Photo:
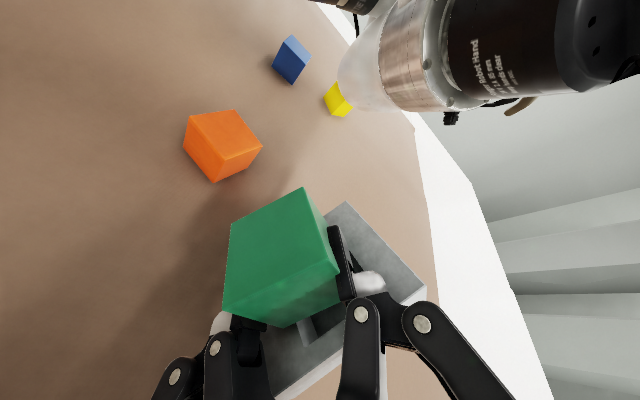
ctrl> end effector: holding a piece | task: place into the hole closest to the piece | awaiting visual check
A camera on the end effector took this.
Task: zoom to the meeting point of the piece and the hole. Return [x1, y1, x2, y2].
[220, 150, 470, 400]
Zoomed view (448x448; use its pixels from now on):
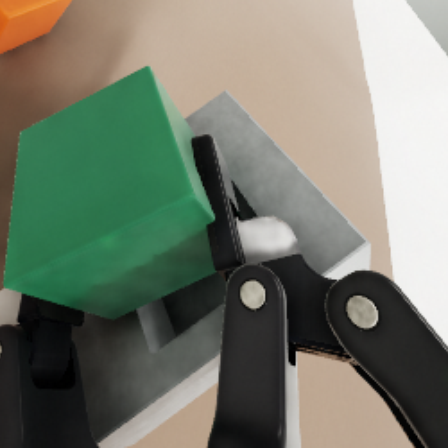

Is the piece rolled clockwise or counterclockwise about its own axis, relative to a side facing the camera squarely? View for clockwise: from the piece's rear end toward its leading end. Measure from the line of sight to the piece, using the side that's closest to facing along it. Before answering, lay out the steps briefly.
Across its leading end, its midline runs from [104, 247] to [220, 191]
Square to the camera, that would run from [117, 278] to [200, 168]
So it's rolled about 31° clockwise
Answer: clockwise

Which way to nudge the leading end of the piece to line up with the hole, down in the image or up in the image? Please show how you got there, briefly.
Leading end at [161, 220], hole at [184, 233]
Gap along the axis ≈ 2.1 mm
Pushed straight in, it lands at [164, 221]
Its miss has a component of 14.1 px up in the image
Scale that way ≈ 2.82 px/mm
Offset = 14.1 / 2.82 = 5.0 mm
Answer: down

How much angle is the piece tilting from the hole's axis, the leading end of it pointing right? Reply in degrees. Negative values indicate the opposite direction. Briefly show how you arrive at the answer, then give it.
Leading end at [161, 220]
30 mm back along its center line: [121, 185]
If it were straight, that would be at [119, 187]
The difference has a component of 1.1 px right
At about 2.9 px/mm, that's 1.1 / 2.9 = 0.4 mm
Its rear end leans asin(0.4 / 30) = 1° that way, so its leading end points left
Answer: -1

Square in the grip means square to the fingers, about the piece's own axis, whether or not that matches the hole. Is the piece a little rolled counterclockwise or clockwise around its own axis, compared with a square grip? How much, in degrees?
counterclockwise, 9°

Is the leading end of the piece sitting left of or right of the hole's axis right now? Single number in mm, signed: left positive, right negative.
+8.0

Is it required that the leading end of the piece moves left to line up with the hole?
no

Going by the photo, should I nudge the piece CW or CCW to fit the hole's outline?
Nudge it 10° CCW.

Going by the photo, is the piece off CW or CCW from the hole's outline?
It's off 10° CW.

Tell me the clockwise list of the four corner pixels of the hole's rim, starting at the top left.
[106, 215], [208, 144], [287, 256], [151, 355]

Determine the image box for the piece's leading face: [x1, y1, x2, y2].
[98, 141, 248, 321]

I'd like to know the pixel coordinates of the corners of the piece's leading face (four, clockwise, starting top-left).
[98, 192], [199, 141], [248, 258], [112, 321]

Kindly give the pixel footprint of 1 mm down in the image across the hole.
2.9
